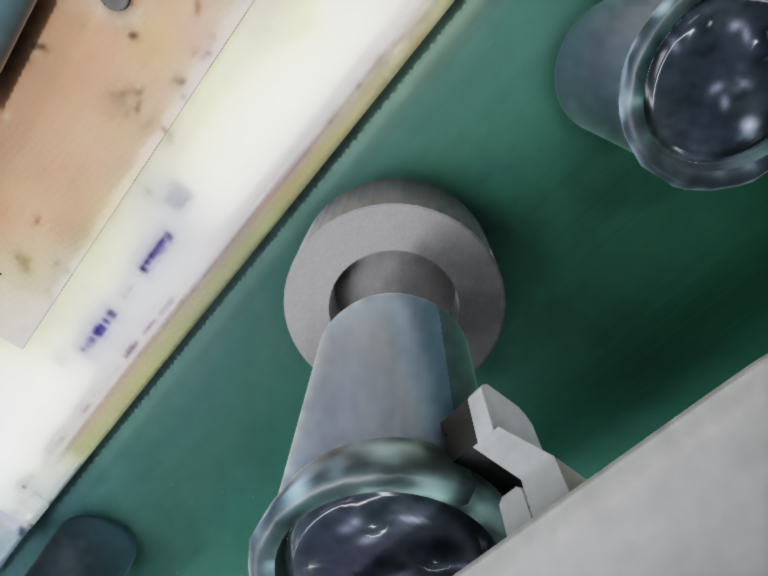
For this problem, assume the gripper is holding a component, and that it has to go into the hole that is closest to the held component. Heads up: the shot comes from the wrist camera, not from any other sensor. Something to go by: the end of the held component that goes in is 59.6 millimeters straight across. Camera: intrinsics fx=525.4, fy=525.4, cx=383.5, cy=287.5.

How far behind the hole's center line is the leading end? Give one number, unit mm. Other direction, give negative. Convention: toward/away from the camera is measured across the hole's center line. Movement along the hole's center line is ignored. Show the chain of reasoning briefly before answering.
Leading end at (393, 357), hole at (393, 311)
Gap along the axis ≈ 45.2 mm
Pushed straight in, it lands at (395, 305)
Its miss has a component of 5.9 px toward the viewer
Scale that way ≈ 1.86 px/mm
Offset = 5.9 / 1.86 = 3.2 mm
So: -3.2
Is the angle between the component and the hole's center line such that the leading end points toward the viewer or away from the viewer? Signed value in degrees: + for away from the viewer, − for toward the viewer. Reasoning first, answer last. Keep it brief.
If it were straight, the component would be seen about 33° from end-on
It's seen about 32° from end-on
Its back end leans 33 - 32 = 1° toward the viewer, so its leading end points away from the viewer
So: +1
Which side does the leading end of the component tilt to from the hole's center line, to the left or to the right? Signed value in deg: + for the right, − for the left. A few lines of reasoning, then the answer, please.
Leading end at (393, 357)
50 mm back along its center line: (391, 443)
If it were straight, that would be at (391, 445)
The difference has a component of 0.5 px to the right
At about 3.21 px/mm, that's 0.5 / 3.21 = 0.2 mm
Its back end leans asin(0.2 / 50) = 0° that way
So: 0
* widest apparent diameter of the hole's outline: 131 px
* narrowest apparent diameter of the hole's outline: 115 px
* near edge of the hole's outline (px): (395, 250)
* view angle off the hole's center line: 28°
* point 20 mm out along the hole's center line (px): (393, 332)
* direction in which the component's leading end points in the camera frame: [0.03, -0.42, 0.91]
